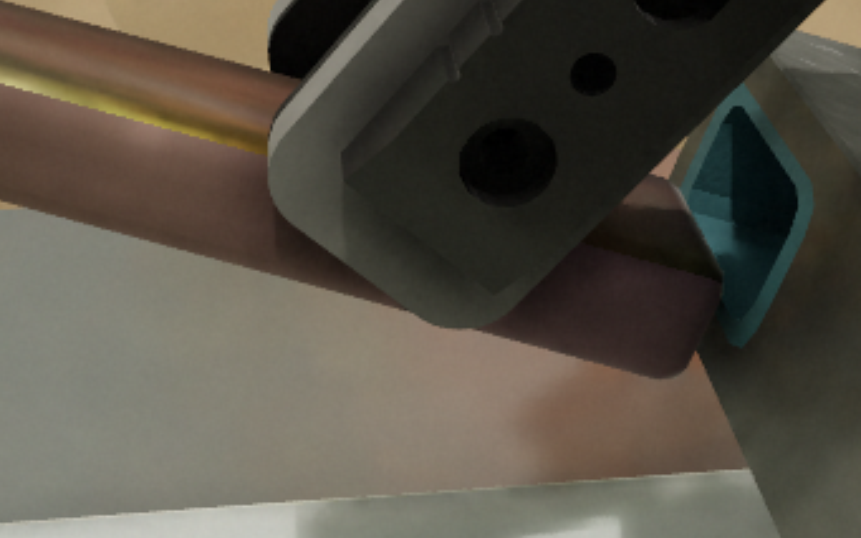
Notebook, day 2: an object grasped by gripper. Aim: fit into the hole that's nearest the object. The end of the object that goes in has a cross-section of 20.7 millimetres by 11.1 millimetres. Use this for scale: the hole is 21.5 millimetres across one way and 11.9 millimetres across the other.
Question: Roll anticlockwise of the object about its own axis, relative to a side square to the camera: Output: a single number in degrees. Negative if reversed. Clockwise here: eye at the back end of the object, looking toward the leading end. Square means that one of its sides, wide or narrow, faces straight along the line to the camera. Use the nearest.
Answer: -23
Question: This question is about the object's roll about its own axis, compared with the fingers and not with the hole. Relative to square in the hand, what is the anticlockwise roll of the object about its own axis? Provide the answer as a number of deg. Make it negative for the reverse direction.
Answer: -1
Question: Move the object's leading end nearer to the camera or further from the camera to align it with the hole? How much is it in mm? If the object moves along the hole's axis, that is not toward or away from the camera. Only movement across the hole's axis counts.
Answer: nearer, 2 mm
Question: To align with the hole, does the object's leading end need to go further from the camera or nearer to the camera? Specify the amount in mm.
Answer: nearer, 2 mm
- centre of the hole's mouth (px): x=736, y=208
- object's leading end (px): x=685, y=281
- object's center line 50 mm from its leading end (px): x=111, y=125
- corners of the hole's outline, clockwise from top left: x=734, y=94, x=805, y=201, x=739, y=333, x=679, y=214
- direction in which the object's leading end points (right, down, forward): [0.96, 0.25, 0.08]
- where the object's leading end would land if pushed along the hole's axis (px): x=701, y=285
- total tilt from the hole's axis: 0 degrees
